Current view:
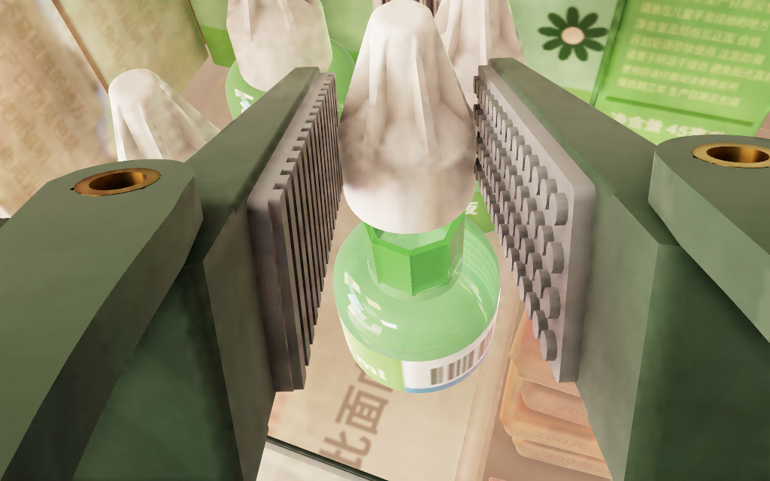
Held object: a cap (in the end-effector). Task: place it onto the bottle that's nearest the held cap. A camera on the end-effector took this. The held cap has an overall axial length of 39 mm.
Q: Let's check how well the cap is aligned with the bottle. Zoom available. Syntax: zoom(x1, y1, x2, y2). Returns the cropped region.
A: zoom(130, 0, 550, 420)
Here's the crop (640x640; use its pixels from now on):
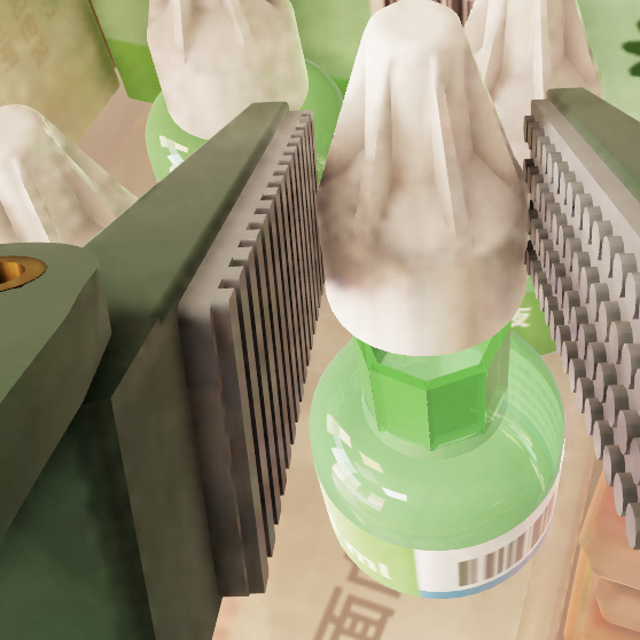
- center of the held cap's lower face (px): [425, 279]
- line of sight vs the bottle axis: 36 degrees
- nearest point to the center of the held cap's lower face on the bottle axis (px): [429, 311]
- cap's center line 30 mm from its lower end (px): [416, 94]
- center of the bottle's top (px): [430, 321]
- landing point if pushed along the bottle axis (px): [426, 290]

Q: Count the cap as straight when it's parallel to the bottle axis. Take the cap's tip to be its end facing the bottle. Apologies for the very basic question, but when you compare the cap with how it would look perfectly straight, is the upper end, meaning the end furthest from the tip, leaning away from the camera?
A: Yes

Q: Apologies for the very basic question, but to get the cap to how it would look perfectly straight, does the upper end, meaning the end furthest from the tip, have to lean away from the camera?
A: No
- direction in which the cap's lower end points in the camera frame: [0.06, 0.61, 0.79]

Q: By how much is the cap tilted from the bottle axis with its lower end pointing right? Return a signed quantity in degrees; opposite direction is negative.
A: -1
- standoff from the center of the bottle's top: 0.24 cm

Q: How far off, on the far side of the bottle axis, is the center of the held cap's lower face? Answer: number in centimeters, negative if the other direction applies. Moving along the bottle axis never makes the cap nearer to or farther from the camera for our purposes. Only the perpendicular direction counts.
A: 0.54

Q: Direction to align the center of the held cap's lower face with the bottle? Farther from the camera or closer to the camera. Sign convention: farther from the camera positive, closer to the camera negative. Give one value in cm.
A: -0.54
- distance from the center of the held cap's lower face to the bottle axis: 0.54 cm
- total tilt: 5 degrees
